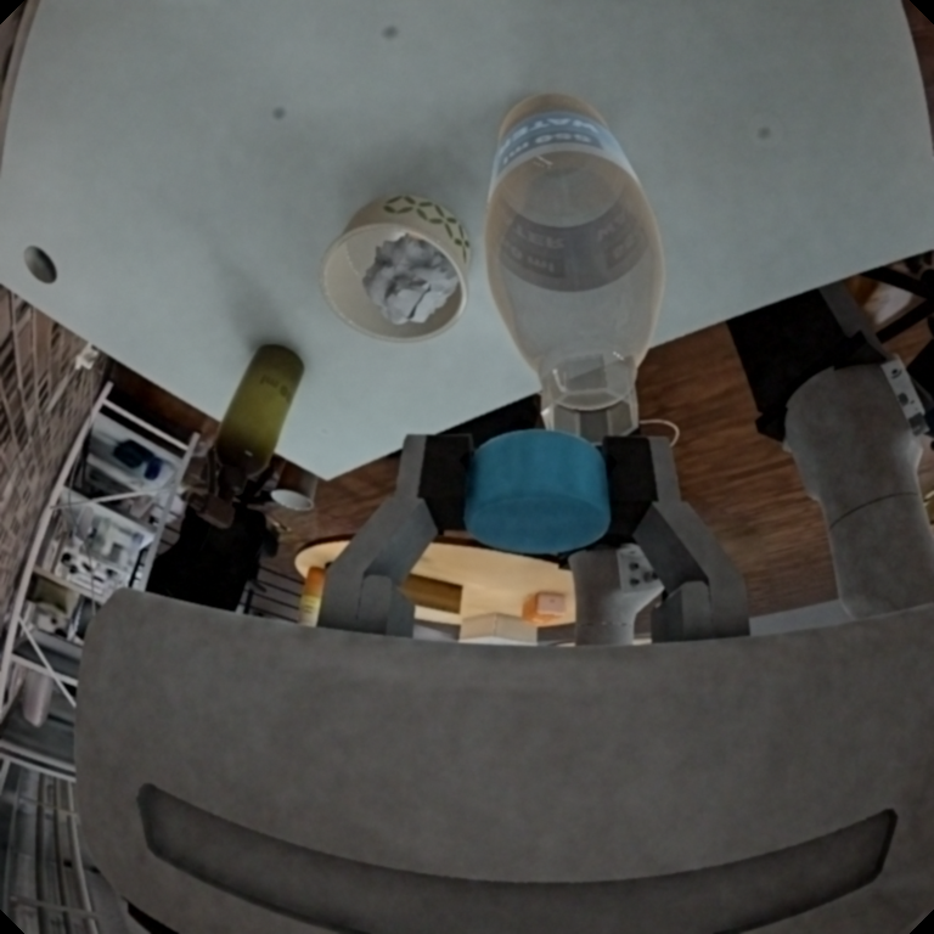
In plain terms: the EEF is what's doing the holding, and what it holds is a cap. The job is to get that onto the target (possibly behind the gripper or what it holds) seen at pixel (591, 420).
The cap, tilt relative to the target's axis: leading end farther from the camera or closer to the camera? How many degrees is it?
2° farther

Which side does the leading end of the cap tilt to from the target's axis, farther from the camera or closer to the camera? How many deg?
2° farther

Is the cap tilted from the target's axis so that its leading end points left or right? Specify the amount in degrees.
2° left

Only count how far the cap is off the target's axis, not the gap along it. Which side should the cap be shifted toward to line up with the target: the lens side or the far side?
the far side

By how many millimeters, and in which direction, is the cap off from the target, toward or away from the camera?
4.4 mm toward the camera

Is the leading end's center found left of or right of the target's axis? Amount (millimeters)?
13.1 mm left
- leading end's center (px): (537, 468)
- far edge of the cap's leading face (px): (540, 500)
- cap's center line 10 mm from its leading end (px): (537, 508)
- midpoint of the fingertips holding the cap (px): (537, 444)
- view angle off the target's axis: 54°
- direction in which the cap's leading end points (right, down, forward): [0.08, -0.85, 0.53]
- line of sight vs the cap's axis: 58°
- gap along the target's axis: 16.4 mm
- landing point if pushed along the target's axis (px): (538, 410)
